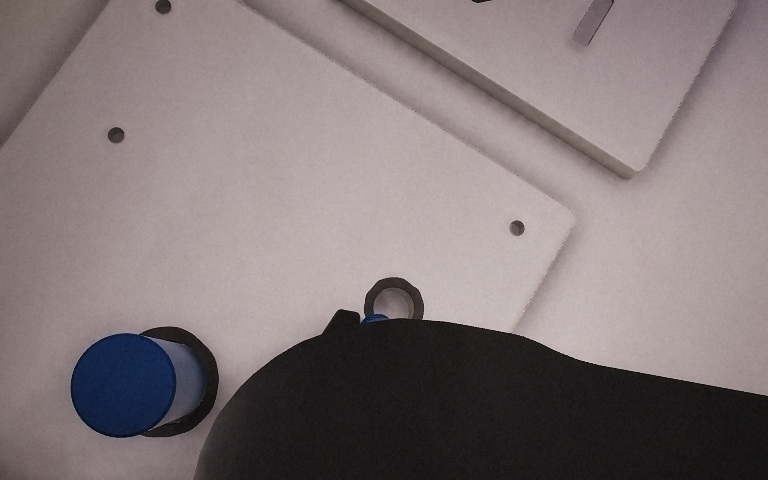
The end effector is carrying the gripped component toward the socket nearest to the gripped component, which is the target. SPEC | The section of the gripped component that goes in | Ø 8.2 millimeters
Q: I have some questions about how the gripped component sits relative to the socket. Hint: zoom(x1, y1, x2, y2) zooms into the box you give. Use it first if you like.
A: zoom(290, 230, 440, 380)
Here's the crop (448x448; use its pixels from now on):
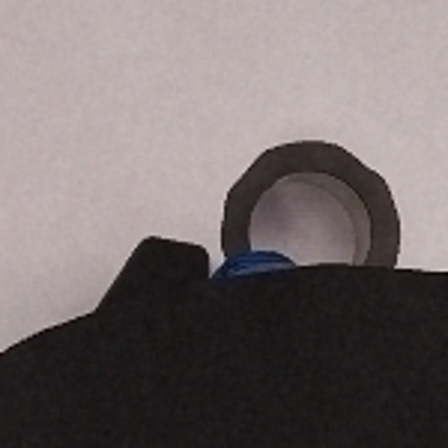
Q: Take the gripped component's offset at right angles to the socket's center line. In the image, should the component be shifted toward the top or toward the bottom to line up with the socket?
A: Toward the top
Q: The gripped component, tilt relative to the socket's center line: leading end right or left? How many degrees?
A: Can't tell exactly from this view: somewhere between 12° left and 32° right. I'd look again from closer, or from another side.
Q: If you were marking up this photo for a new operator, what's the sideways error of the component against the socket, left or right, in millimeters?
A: Left, 4 mm
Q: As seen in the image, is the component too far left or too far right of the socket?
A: Too far left
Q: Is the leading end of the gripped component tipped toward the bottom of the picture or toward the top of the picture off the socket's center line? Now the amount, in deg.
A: Unclear from this view: probably between 20° up and 24° down. I'd look again from closer, or from another side.
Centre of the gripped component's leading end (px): (258, 308)
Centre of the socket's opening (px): (311, 232)
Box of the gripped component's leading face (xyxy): [199, 249, 317, 367]
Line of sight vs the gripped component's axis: 11°
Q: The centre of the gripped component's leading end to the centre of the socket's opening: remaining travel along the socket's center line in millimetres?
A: Unclear when looking along the axis: roughly 0 to 17 mm. A side view would help.
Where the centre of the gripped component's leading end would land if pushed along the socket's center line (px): (256, 309)
